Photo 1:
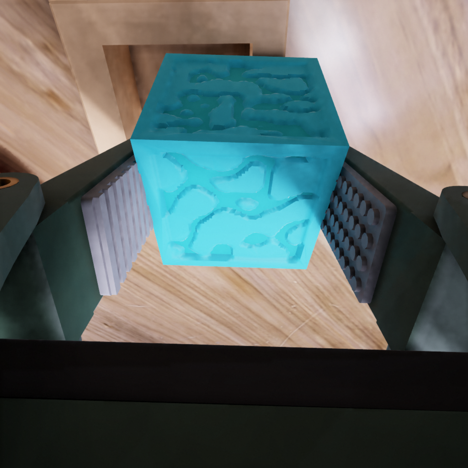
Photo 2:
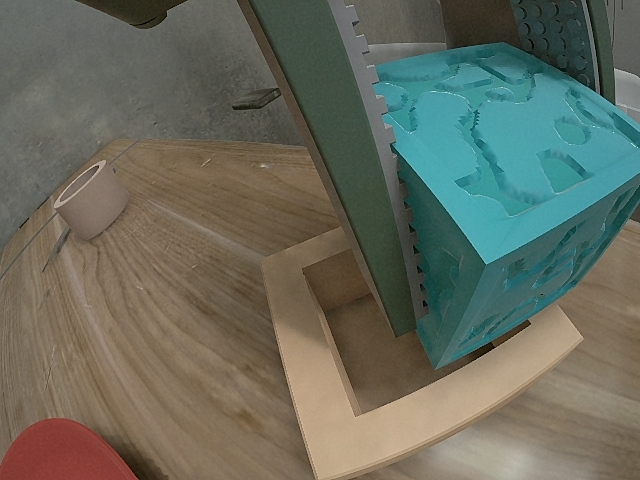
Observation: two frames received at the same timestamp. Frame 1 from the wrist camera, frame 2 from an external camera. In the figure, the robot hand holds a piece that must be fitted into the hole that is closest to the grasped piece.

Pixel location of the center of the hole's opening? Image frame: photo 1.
x=185, y=118
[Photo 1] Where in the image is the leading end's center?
x=239, y=124
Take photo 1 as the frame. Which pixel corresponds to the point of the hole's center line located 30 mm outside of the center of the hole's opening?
x=174, y=154
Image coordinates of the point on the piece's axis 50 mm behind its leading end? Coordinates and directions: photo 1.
x=236, y=217
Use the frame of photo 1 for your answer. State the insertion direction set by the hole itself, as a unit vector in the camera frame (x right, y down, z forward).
[0.01, -0.67, 0.74]
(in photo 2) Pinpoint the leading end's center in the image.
x=470, y=254
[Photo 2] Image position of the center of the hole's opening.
x=407, y=296
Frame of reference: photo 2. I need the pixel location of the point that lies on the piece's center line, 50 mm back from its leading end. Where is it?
x=505, y=96
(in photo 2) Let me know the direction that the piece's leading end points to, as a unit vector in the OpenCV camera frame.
[0.24, 0.58, 0.78]
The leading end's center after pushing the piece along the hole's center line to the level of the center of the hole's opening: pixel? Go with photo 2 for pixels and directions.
x=468, y=266
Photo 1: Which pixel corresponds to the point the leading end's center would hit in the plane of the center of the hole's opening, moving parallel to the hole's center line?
x=239, y=118
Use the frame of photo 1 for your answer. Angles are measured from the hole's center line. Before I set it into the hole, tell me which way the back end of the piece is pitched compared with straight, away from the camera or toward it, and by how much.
Away from the camera by 8°
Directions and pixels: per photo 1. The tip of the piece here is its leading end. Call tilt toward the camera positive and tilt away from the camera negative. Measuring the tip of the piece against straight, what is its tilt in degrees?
+8°
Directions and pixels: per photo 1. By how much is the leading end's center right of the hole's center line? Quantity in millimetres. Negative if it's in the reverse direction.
21.1
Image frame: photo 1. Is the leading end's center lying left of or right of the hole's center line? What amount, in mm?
Right, 21.1 mm
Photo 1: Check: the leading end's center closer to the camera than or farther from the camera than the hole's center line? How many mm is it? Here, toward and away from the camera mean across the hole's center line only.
Closer, 4.1 mm
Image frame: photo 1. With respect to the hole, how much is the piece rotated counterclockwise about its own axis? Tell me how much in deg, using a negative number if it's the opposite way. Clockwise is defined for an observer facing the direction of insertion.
-2
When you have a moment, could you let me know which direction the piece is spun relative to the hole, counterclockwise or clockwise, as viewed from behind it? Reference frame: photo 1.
Clockwise
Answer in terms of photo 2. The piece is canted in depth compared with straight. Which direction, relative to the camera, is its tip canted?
Away from the camera
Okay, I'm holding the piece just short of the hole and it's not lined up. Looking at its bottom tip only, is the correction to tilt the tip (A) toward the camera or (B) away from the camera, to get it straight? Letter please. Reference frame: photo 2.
A
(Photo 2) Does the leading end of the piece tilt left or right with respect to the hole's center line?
Left
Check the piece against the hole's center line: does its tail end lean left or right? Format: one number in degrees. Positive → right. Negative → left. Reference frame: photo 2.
4
